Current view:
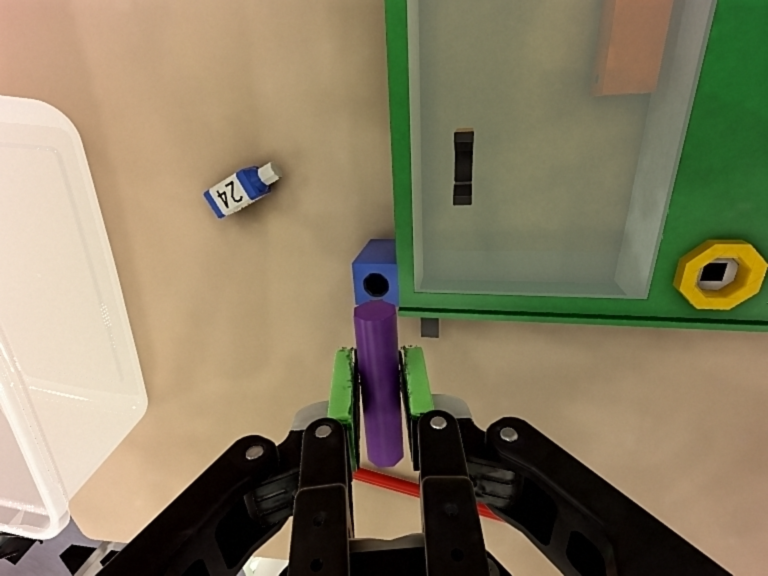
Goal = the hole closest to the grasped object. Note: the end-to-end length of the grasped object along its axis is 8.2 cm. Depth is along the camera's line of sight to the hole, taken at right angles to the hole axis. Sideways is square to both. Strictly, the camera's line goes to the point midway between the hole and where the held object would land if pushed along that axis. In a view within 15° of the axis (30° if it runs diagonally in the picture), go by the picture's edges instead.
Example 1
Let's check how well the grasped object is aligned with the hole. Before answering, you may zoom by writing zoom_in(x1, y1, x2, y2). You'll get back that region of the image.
zoom_in(320, 250, 420, 350)
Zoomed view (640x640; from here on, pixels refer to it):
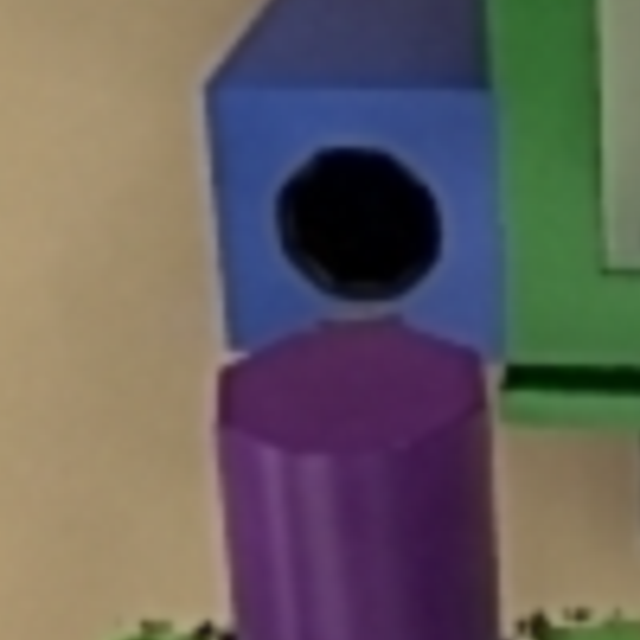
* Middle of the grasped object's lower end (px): (361, 344)
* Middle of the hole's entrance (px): (358, 225)
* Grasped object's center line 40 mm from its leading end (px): (373, 586)
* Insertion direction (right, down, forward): [0.19, -0.40, 0.89]
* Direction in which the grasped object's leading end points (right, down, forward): [-0.04, -0.40, 0.91]
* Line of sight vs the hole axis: 27 degrees
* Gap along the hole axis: 18.3 mm
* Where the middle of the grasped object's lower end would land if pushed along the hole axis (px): (403, 258)
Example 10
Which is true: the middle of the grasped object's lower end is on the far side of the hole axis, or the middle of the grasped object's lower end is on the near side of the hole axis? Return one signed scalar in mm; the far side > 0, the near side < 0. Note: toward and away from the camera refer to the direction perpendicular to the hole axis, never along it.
1.0
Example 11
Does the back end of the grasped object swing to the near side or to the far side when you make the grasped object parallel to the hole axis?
Far side
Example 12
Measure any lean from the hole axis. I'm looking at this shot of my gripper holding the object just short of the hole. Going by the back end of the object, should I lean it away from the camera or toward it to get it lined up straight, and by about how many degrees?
Away from the camera, 6°
